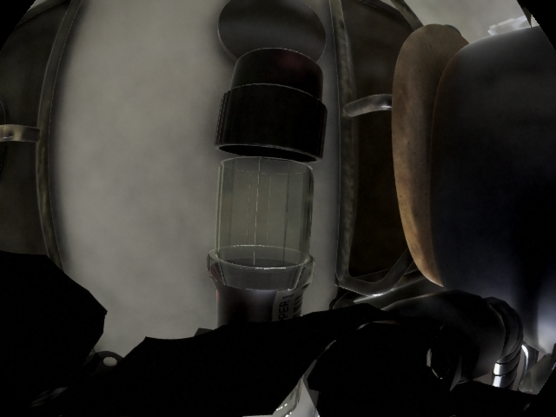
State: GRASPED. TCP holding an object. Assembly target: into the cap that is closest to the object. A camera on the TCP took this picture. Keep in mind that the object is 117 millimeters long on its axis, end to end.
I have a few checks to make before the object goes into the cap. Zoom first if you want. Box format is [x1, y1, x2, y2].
[130, 100, 400, 370]
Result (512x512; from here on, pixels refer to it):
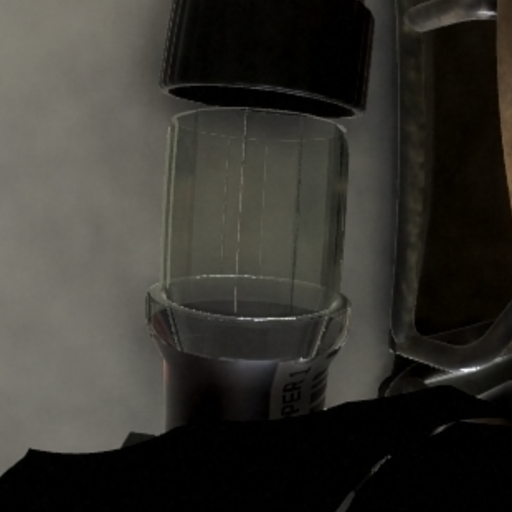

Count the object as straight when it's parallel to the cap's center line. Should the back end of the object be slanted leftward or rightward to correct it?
It should be slanted leftward.

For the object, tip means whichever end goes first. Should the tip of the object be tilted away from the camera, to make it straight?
No

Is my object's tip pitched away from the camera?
Yes.

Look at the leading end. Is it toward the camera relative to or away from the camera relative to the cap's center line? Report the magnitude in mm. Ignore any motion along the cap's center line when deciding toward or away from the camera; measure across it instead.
Unclear from this view: somewhere between 9.0 mm toward and 4.0 mm away. I'd look again from closer, or from another side.
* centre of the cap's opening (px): (261, 102)
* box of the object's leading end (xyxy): [171, 106, 346, 139]
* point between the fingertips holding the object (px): (238, 469)
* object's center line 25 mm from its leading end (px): (251, 246)
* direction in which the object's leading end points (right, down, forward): [0.06, -1.00, -0.01]
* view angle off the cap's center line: 83°
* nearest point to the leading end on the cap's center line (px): (258, 126)
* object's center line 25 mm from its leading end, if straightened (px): (244, 243)
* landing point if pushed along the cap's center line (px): (261, 102)
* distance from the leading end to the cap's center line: 0.4 mm
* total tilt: 7°
